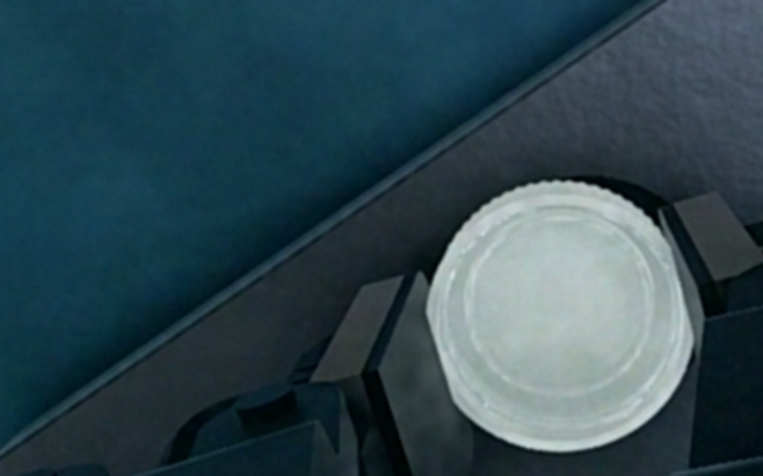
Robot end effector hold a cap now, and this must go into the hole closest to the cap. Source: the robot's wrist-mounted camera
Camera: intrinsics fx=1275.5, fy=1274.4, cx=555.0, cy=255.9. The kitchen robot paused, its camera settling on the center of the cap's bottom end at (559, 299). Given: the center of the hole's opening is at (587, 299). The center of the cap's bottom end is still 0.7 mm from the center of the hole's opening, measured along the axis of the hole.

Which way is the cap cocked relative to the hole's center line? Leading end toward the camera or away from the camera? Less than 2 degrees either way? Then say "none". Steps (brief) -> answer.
If it were straight, the cap would be seen about 16° from end-on
It's seen about 16° from end-on
Its rear end leans 16 - 16 = 0°
So: none
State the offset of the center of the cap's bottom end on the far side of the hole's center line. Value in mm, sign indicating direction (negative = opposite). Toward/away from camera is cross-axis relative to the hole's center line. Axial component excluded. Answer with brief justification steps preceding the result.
Leading end at (559, 299), hole at (587, 299)
Gap along the axis ≈ 0.7 mm
Pushed straight in, it lands at (559, 297)
Its miss has a component of 3.9 px toward the camera
Scale that way ≈ 8.05 px/mm
Offset = 3.9 / 8.05 = 0.5 mm
So: -0.5
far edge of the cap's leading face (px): (567, 414)
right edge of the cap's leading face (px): (681, 290)
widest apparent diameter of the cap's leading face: 245 px
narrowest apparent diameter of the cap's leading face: 234 px
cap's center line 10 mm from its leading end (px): (560, 323)
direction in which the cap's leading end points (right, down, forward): [-0.01, -0.24, 0.97]
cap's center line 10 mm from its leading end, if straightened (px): (560, 324)
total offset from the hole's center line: 3.4 mm
